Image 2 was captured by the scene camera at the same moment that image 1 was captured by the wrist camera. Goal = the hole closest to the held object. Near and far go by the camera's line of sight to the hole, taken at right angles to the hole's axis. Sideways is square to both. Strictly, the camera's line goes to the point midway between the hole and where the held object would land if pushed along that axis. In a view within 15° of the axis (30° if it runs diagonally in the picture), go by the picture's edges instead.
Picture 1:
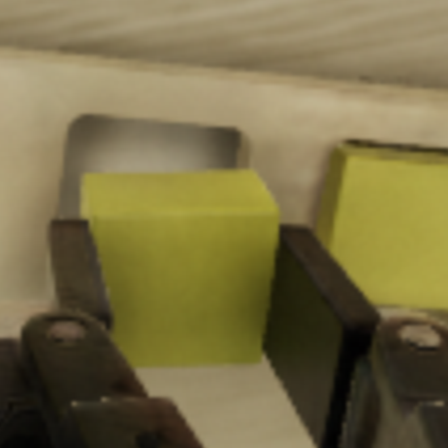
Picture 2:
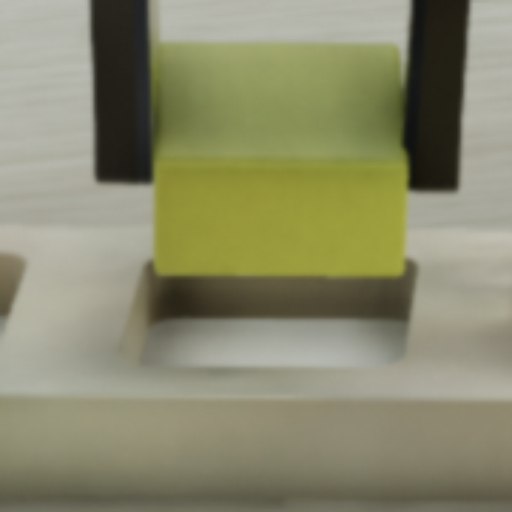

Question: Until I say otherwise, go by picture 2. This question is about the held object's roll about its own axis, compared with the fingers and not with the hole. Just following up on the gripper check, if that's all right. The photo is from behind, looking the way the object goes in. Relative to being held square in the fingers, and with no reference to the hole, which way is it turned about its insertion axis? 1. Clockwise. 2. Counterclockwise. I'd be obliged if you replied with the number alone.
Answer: 2
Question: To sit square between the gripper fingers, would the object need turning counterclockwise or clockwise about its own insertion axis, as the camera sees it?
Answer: Clockwise
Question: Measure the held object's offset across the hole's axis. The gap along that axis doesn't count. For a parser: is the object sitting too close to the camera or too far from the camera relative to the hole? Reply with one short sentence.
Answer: It is too close to the camera.
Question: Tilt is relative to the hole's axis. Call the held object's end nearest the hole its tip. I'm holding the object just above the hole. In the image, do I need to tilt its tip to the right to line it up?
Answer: Yes
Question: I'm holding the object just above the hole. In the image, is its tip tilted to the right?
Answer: No
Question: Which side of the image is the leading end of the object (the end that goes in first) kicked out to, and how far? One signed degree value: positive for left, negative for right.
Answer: 3°
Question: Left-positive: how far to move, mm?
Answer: 1.1 mm
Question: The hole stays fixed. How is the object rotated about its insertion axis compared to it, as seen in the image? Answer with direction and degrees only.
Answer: counterclockwise 6 degrees
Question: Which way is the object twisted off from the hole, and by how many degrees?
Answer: Counterclockwise, 6°
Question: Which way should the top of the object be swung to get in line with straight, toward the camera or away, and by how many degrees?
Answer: Away from the camera, 9°
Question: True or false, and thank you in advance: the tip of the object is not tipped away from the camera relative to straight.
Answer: False
